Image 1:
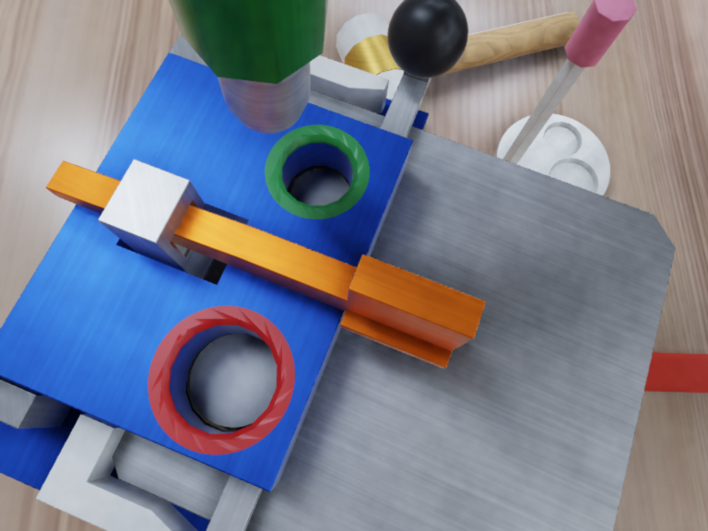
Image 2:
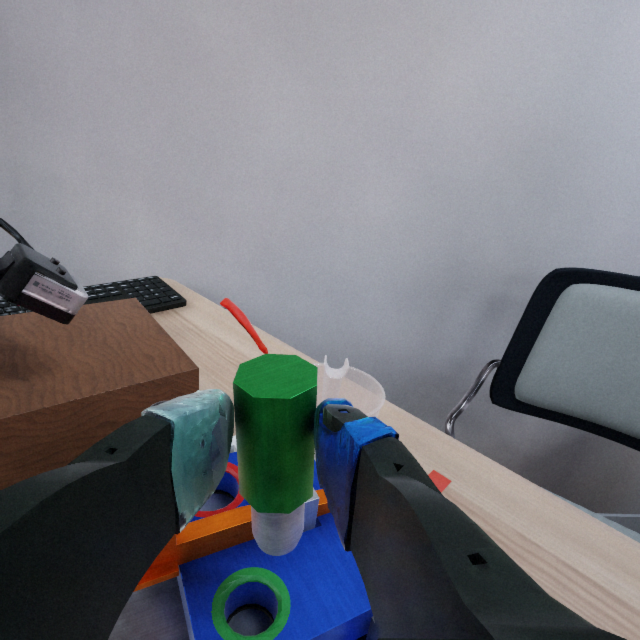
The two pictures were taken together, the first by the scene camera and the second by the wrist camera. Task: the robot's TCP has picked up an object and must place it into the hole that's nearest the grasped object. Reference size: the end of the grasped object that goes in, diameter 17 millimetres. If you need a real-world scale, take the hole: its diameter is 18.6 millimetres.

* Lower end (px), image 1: [268, 102]
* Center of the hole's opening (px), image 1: [317, 170]
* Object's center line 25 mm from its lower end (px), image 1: [255, 14]
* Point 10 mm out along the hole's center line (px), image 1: [315, 150]
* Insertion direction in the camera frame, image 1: [-0.03, 0.29, 0.96]
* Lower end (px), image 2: [278, 536]
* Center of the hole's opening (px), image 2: [251, 604]
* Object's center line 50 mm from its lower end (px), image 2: [277, 414]
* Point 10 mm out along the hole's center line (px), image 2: [253, 585]
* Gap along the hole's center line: 27 mm
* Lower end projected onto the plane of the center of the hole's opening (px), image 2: [272, 588]
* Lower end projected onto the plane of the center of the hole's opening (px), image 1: [283, 166]
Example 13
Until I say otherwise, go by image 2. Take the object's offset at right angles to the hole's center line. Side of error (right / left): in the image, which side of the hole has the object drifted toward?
Right
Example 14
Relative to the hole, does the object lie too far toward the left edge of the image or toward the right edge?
It lies too far toward the right edge.
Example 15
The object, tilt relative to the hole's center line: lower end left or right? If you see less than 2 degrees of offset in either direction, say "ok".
Right
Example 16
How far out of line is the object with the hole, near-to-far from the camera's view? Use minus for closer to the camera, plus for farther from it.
+6 mm
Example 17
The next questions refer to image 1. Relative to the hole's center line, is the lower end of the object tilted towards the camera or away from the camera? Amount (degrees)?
Away, 4 degrees
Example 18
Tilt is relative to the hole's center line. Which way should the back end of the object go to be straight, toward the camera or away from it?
Away from the camera, by 4°.
